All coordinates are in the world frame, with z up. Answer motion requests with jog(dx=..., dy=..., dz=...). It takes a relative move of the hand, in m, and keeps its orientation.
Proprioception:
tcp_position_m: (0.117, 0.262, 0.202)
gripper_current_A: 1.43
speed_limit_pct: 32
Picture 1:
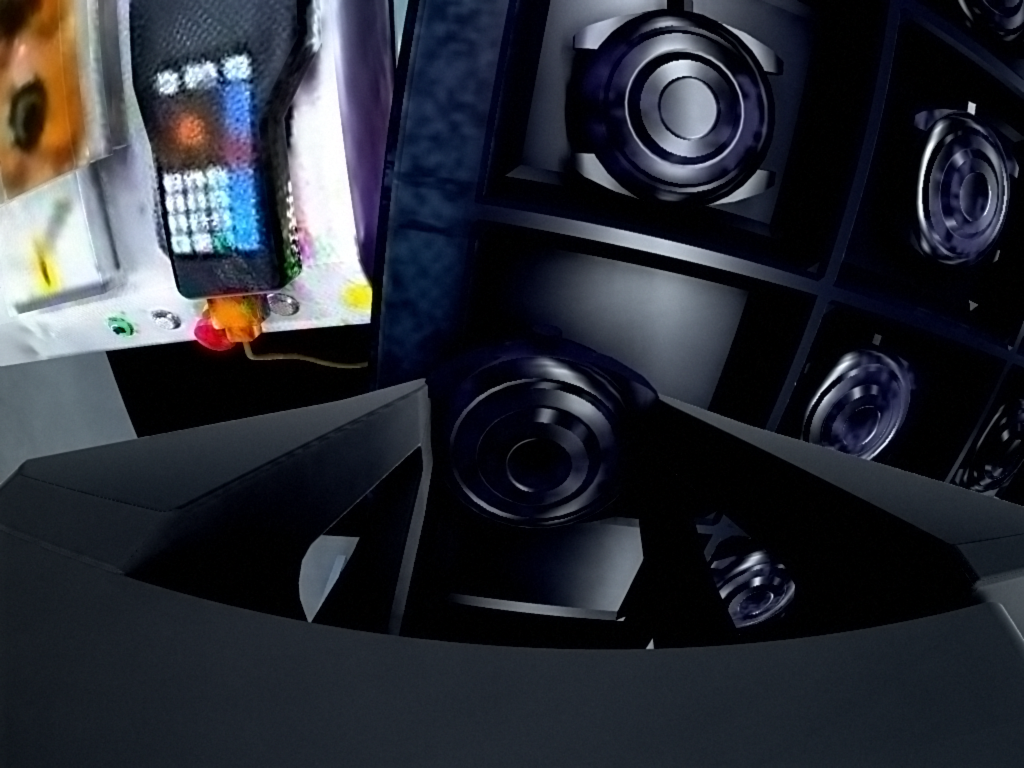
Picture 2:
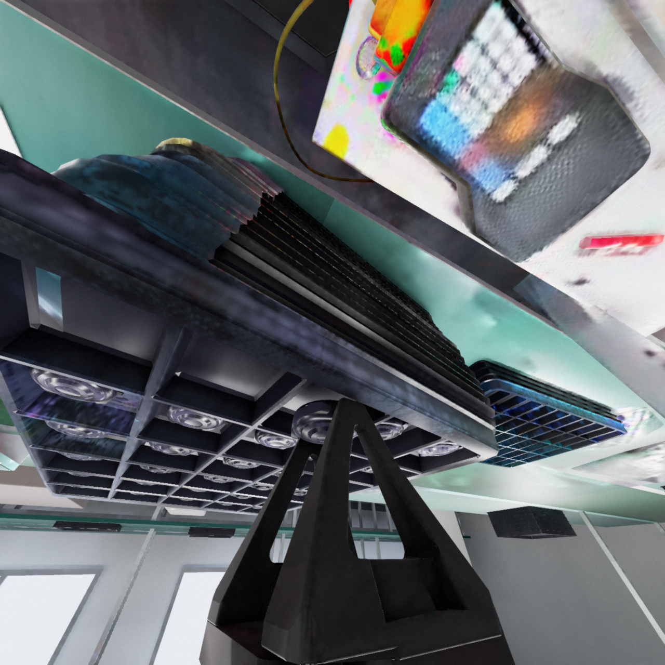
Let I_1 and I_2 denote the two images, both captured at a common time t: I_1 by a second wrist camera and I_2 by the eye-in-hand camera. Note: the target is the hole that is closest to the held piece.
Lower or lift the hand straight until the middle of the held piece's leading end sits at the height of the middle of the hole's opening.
jog(dx=0.000, dy=0.000, dz=-0.004)
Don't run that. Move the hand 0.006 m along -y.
jog(dx=0.000, dy=-0.006, dz=0.000)
